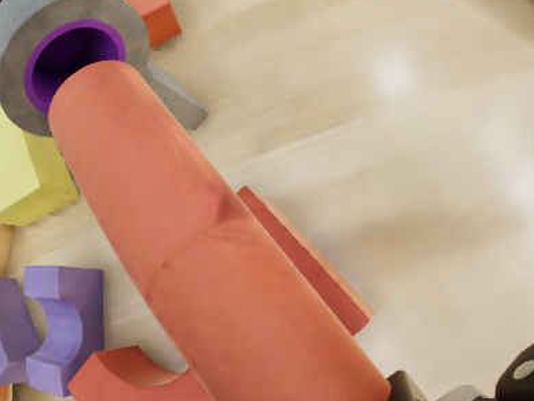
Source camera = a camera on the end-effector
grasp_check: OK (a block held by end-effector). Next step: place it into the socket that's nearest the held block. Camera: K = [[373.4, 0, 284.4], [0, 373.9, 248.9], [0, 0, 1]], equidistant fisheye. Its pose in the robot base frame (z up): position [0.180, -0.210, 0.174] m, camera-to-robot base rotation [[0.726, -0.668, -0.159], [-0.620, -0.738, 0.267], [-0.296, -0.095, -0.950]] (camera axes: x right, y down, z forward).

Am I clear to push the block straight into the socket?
No. Tilt the block's tail end 3.5° towards the camera, pivoting on its leading end. Then guide it straight in.
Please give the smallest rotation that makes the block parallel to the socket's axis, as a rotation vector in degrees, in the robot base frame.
[-3, 0, 2]
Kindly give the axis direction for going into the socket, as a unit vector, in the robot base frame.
[0.00, 1.00, 0.00]
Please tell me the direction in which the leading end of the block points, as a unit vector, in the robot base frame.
[0.03, 1.00, 0.05]
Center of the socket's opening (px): [76, 70]
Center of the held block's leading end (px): [96, 104]
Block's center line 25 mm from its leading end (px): [123, 148]
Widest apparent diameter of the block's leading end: 104 px
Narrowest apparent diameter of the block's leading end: 72 px
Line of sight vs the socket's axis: 33.3°
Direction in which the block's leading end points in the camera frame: [-0.61, -0.76, 0.21]
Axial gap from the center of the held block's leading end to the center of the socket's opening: 27.6 mm
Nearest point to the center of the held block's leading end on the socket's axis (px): [97, 104]
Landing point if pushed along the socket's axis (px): [75, 70]
